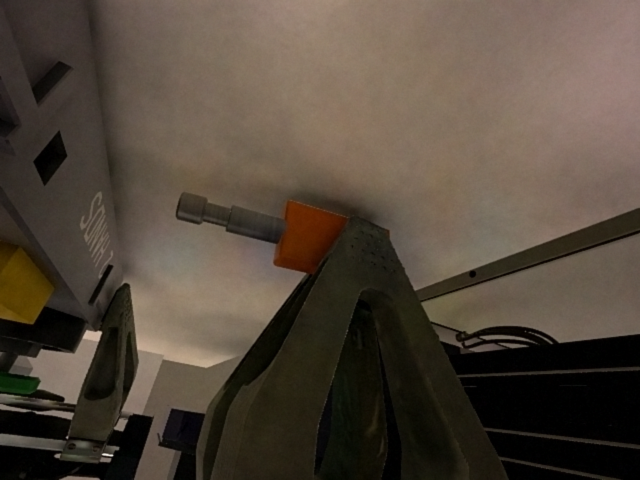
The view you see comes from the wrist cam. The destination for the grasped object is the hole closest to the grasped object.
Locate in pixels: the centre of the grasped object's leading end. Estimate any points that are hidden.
[179, 204]
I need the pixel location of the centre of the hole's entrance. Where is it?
[51, 158]
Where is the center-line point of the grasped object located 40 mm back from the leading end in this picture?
[315, 240]
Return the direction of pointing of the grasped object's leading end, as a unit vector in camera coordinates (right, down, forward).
[-0.92, -0.24, -0.32]
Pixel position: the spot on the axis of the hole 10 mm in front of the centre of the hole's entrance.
[103, 177]
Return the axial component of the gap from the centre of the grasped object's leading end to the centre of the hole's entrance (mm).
26.4 mm
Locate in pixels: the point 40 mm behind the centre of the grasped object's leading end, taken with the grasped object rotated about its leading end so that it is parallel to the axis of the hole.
[310, 252]
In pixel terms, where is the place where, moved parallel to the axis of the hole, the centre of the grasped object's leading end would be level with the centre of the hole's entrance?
[65, 163]
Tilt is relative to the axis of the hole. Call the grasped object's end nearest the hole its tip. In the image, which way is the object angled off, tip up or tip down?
Tip down
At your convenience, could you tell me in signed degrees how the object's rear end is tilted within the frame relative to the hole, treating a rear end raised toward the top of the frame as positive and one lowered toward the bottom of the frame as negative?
+6°
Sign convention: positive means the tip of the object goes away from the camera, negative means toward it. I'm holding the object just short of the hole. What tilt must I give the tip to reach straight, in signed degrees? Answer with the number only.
-2
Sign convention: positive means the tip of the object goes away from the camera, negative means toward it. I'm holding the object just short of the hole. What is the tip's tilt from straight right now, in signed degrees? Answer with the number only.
2
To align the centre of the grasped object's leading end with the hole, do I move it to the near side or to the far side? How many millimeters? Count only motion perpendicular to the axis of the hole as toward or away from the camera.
near side, 6.9 mm
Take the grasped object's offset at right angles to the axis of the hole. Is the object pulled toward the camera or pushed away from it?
pushed
